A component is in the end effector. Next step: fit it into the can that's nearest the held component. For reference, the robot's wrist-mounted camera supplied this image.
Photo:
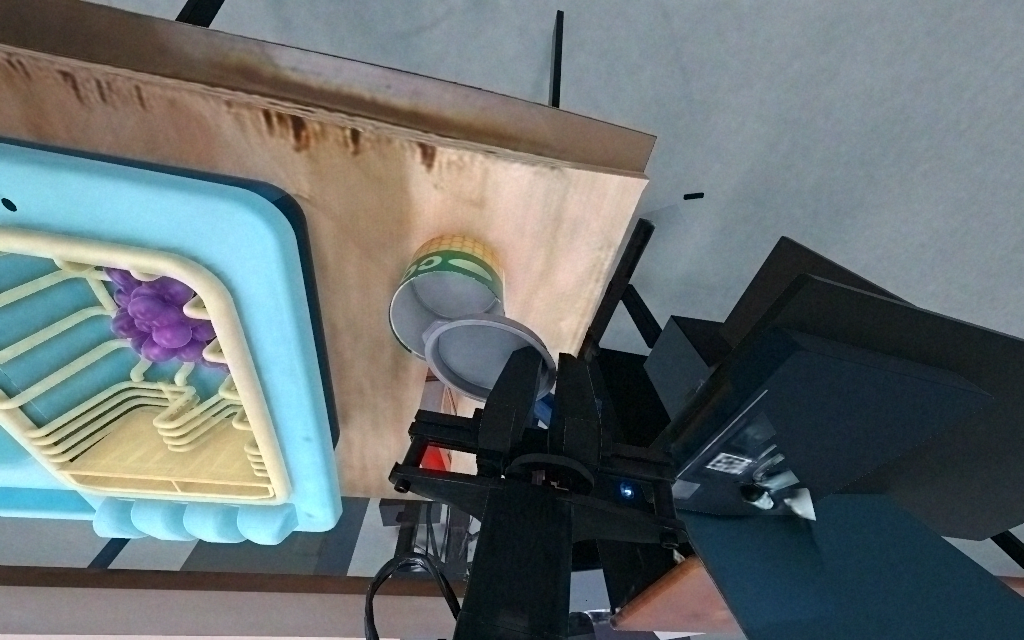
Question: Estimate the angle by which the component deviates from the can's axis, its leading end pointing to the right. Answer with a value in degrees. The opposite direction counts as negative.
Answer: 11

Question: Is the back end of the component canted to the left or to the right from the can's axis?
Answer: Left

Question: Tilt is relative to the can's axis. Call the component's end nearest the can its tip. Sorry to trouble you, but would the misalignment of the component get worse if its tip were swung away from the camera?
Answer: No

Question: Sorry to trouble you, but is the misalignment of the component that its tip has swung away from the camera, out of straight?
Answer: No

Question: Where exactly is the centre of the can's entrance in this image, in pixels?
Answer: [448, 321]

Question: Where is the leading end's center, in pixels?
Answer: [493, 354]

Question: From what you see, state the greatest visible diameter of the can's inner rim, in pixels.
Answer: 113

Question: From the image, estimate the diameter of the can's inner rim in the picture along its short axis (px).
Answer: 90

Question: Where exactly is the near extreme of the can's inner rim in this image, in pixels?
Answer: [451, 272]

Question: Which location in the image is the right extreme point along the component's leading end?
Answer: [549, 369]

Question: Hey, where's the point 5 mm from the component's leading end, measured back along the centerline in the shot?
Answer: [491, 362]

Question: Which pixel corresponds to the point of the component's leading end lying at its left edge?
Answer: [437, 340]

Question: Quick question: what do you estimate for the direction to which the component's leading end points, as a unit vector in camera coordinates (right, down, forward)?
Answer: [0.19, -0.70, 0.69]

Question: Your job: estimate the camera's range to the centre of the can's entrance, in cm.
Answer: 19.6 cm

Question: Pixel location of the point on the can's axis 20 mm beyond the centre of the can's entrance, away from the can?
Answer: [444, 343]

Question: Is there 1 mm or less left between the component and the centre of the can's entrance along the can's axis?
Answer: No

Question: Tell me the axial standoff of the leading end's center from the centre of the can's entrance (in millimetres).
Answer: 29

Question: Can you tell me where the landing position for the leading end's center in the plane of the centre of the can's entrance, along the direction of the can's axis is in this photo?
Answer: [494, 320]

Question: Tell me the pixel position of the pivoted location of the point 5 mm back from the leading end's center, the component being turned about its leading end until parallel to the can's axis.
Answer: [493, 361]
